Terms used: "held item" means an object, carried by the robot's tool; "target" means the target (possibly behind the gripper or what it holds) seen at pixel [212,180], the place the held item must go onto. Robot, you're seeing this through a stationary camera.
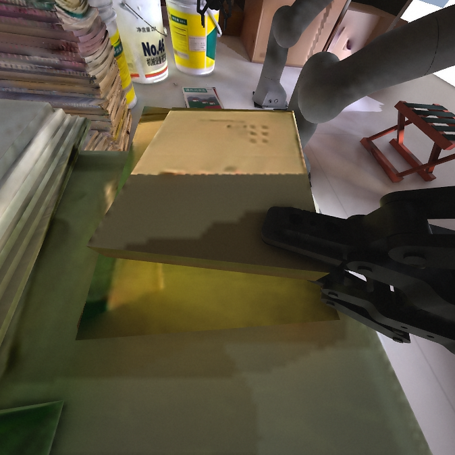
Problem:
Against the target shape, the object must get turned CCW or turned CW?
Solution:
CCW
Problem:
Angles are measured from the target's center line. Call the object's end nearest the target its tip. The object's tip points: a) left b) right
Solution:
b
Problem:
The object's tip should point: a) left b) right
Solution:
a
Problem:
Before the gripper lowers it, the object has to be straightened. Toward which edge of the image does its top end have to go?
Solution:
Right
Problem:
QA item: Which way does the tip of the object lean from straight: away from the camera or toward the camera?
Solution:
The tip leans 4° toward the camera.
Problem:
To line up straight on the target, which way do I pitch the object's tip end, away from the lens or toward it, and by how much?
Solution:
Away from the lens, 4°
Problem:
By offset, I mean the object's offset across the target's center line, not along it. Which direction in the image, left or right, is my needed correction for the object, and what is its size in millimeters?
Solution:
Left, 8.1 mm
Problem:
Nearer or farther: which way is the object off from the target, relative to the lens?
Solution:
Nearer
